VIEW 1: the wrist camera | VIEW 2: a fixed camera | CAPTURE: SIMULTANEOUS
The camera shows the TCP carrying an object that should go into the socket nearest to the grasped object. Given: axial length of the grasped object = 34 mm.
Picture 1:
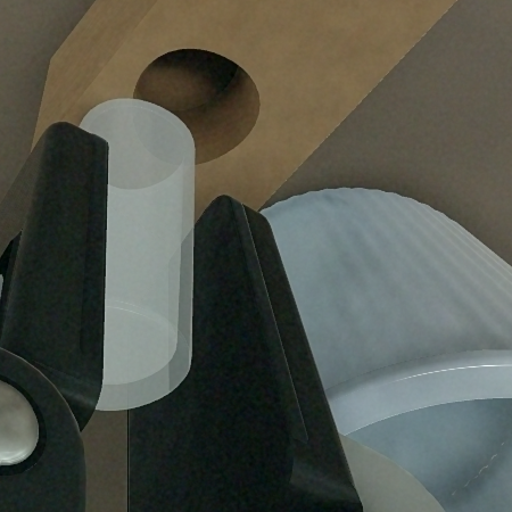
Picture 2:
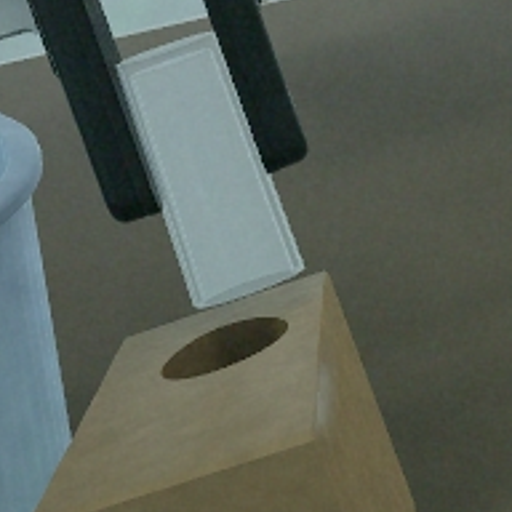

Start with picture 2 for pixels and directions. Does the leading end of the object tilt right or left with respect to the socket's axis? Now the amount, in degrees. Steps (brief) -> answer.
Leading end at (249,287)
30 mm back along its center line: (176,79)
If it were straight, that would be at (170,81)
The difference has a component of 6.8 px right
At about 7.46 px/mm, that's 6.8 / 7.46 = 0.9 mm
Its rear end leans asin(0.9 / 30) = 2° that way, so its leading end points left
So: left, 2°
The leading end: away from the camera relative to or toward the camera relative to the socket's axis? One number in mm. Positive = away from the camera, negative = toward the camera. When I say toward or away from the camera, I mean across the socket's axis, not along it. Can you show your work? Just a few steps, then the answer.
Picture 2: leading end at (249,287), socket at (224,346)
Picture 1: leading end at (133,148), socket at (194,108)
Let g be the gap along the axis, d the offset away from picture 2's camera, and s the offset to the right in picture 2
s ≈ 6.0 mm
In picture 2 it looks 6.1 mm out along the axis: 0.96 g + 0.29 d - 0.01 s = 6.1
In picture 1 it looks -9.1 mm across the axis (right is positive): -0.64 d - 0.77 s = -9.1
Solving: g = 4.3 mm, d = 7.0 mm
So: 7.0
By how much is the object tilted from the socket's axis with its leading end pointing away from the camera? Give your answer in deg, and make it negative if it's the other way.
-8
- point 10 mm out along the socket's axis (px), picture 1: (202,142)
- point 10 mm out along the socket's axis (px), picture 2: (197,276)
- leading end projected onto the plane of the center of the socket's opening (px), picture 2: (260,315)
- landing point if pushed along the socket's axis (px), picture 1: (132,133)
